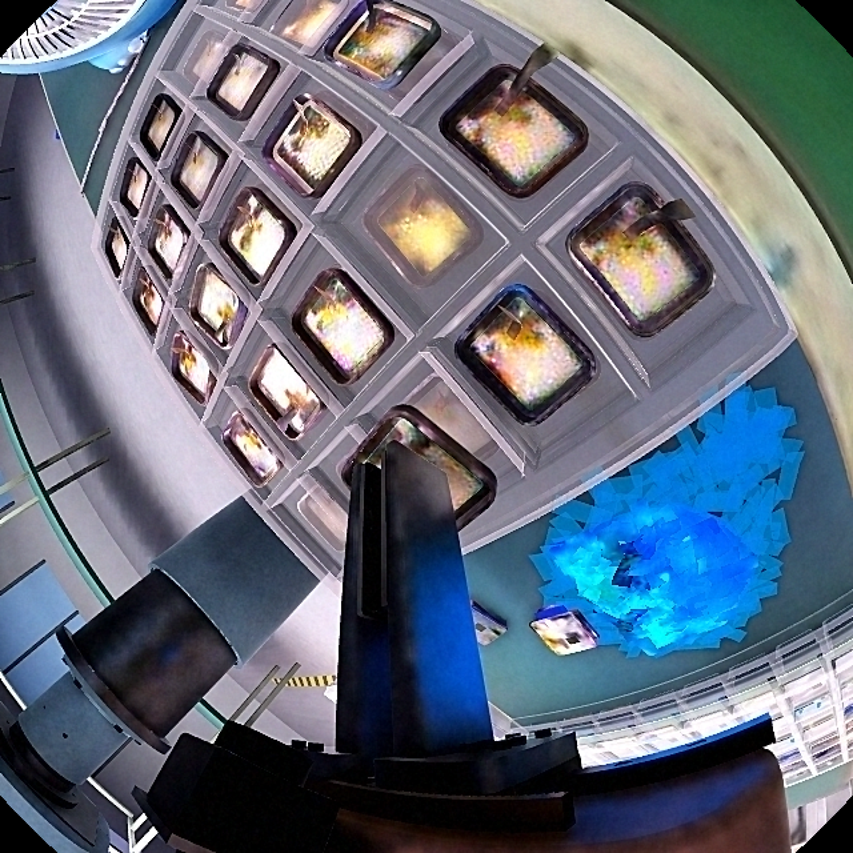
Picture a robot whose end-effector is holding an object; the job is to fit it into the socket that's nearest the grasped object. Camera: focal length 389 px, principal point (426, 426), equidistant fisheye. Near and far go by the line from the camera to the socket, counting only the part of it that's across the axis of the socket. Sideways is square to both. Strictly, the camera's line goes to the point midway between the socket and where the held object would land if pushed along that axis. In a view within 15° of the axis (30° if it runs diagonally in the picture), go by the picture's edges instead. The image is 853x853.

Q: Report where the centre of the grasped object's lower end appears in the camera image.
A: (421, 473)
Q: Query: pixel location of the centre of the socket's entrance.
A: (431, 447)
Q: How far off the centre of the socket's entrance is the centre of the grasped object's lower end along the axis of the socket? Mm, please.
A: 27.4 mm
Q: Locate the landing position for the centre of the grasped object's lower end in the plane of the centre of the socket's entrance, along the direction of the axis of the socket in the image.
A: (448, 440)
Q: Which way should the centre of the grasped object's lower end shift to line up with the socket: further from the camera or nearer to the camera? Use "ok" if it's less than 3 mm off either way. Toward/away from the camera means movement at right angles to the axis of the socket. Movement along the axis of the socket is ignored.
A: further
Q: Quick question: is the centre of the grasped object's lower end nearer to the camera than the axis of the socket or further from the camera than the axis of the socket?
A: nearer
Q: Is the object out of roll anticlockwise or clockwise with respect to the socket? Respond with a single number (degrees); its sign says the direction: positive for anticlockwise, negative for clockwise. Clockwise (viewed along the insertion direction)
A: 7
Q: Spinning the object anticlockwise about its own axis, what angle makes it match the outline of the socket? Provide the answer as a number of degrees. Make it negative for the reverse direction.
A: -7
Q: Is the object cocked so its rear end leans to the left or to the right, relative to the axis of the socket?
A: right
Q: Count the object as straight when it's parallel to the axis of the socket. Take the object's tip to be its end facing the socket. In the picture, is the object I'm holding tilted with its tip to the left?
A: Yes
